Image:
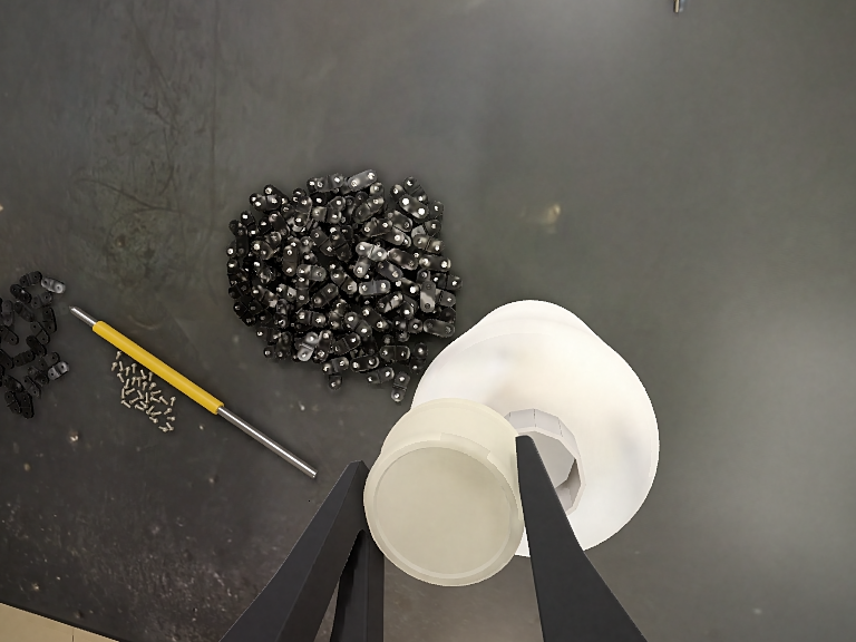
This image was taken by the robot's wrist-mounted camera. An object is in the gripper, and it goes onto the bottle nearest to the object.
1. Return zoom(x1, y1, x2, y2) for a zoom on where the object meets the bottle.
zoom(190, 170, 640, 620)
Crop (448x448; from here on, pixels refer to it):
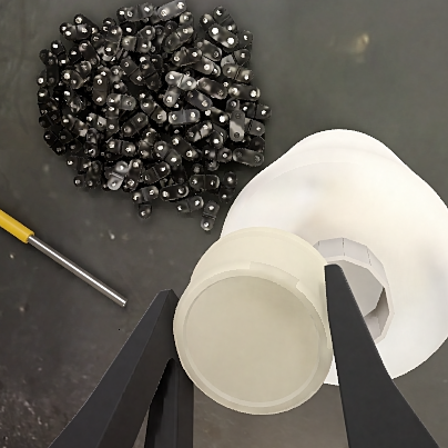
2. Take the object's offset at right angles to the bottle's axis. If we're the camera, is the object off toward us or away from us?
toward us
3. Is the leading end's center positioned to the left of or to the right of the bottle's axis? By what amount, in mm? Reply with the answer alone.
left, 21.8 mm
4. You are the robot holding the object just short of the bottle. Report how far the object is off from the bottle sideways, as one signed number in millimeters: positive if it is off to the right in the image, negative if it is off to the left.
-21.8 mm
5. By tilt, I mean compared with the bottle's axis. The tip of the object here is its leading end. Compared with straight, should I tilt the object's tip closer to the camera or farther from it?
Farther from the camera.
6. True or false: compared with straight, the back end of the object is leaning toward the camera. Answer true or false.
false
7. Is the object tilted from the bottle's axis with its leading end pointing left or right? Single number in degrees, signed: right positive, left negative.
-1
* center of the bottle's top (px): [340, 305]
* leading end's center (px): [264, 296]
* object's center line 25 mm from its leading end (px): [250, 341]
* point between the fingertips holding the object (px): [252, 291]
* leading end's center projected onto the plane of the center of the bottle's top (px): [274, 270]
